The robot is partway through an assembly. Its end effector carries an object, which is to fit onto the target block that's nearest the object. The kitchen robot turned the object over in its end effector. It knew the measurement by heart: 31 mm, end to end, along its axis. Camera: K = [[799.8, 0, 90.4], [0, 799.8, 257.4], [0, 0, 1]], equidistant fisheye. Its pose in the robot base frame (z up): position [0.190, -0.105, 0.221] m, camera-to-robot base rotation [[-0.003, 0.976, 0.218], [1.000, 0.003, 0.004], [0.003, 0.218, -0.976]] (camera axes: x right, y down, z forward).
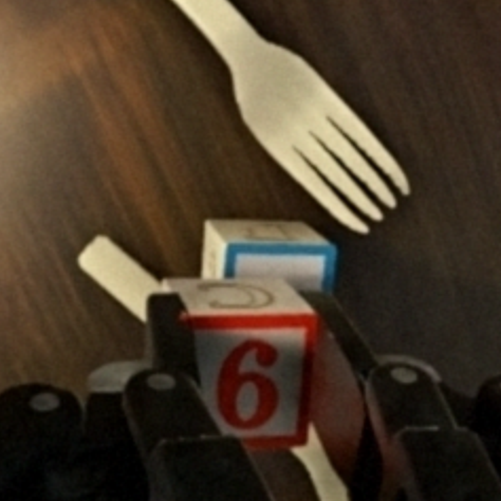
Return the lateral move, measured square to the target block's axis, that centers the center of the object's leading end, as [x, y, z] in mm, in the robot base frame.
[-6.2, 16.0, 0.0]

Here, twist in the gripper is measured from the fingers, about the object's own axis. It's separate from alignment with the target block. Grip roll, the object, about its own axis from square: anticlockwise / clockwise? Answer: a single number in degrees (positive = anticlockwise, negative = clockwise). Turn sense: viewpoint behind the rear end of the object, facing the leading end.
0

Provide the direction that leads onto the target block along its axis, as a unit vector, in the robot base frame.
[0.00, 0.00, -1.00]

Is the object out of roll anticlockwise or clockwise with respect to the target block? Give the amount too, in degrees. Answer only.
Anticlockwise, 1°

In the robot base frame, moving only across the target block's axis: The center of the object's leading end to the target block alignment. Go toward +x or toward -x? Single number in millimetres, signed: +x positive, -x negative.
-6.2

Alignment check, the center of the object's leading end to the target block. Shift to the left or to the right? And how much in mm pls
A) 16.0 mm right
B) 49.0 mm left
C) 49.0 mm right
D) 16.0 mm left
A

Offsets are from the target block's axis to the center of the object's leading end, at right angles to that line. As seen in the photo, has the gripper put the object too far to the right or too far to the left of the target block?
It has put it too far to the left.

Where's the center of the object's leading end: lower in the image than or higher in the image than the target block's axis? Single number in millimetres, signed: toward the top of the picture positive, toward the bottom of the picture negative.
-6.2

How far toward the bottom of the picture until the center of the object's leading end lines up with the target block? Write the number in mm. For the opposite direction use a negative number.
-6.2

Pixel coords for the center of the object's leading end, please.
[220, 338]

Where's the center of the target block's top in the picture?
[276, 299]

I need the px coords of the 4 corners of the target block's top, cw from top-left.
[222, 242], [336, 245], [327, 352], [216, 352]

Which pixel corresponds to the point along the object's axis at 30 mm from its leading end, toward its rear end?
[243, 384]

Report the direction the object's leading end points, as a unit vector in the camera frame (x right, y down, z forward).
[0.00, -0.22, 0.98]

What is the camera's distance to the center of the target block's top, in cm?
20.2 cm

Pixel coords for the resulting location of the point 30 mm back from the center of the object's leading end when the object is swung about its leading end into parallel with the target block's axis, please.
[243, 384]

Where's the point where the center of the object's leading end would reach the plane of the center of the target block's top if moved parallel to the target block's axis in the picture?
[213, 323]
